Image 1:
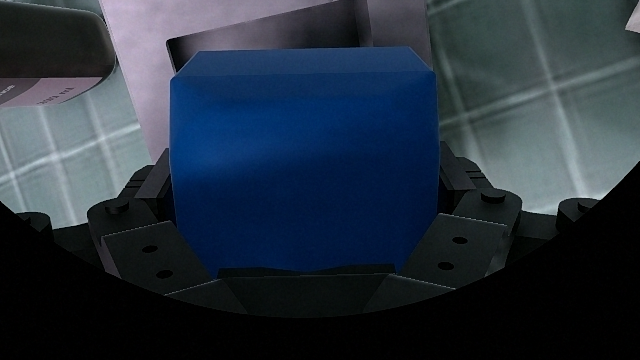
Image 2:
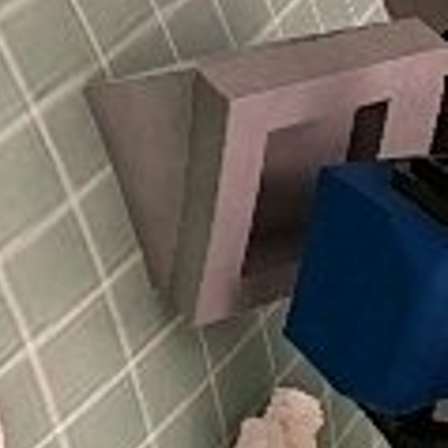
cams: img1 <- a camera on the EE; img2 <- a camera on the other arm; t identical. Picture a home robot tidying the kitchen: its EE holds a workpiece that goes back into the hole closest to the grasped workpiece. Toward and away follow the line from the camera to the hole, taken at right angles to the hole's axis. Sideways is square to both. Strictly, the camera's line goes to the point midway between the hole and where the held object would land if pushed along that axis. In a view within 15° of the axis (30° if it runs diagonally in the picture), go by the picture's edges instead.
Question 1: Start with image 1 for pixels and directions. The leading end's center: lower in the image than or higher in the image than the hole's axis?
Lower
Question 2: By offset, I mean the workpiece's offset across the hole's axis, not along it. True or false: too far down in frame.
True
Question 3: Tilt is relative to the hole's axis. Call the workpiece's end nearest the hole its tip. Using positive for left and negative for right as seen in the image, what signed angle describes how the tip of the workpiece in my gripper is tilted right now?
-12°
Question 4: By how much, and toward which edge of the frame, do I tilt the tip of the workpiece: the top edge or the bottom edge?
2° toward the top edge
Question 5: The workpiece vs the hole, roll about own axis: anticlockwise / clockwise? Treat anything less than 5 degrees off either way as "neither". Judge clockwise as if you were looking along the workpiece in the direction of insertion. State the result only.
Clockwise
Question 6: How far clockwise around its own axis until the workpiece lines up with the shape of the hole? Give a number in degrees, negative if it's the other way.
-10
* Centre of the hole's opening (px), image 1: (288, 113)
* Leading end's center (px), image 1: (306, 151)
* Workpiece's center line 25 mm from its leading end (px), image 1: (306, 181)
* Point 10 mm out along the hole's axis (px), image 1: (293, 122)
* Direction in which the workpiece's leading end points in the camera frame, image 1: [-0.02, -0.37, 0.93]
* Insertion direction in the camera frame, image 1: [-0.23, -0.39, 0.89]
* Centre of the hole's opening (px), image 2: (317, 191)
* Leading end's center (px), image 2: (356, 245)
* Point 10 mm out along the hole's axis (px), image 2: (331, 208)
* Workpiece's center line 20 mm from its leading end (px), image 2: (391, 273)
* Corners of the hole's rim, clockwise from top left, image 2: (267, 131), (390, 97), (355, 241), (238, 279)
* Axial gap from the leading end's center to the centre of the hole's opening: 30.8 mm
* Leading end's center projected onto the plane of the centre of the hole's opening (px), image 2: (312, 191)
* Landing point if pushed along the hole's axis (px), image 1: (288, 121)
